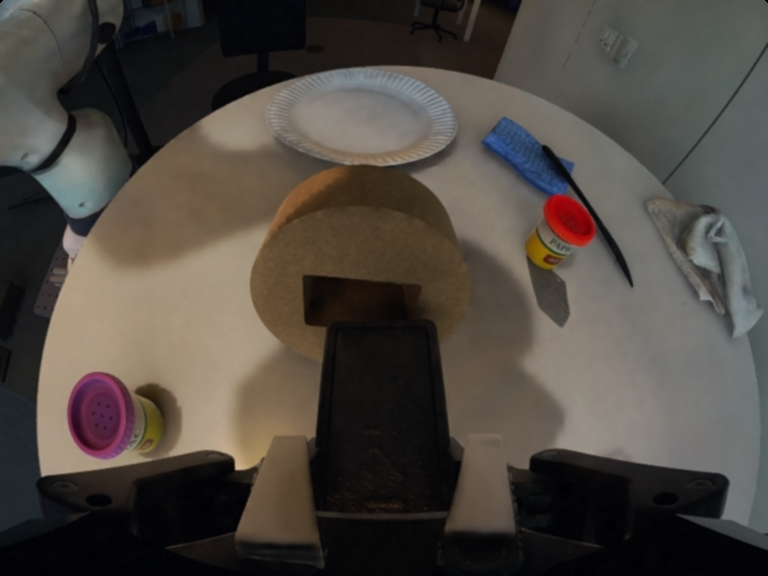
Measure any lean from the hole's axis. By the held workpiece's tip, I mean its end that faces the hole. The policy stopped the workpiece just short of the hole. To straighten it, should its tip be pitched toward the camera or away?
Its tip should be pitched away from the camera.

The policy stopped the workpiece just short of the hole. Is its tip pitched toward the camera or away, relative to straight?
Its tip is pitched toward the camera.

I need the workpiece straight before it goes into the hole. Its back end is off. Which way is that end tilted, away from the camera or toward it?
Away from the camera.

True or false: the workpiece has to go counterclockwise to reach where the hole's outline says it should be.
False.

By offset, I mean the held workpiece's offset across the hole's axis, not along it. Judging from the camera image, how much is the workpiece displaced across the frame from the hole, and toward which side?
10.9 mm toward the right

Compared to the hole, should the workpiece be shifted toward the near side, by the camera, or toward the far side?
Toward the near side, 9.6 mm.

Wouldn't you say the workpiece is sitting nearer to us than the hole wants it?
No
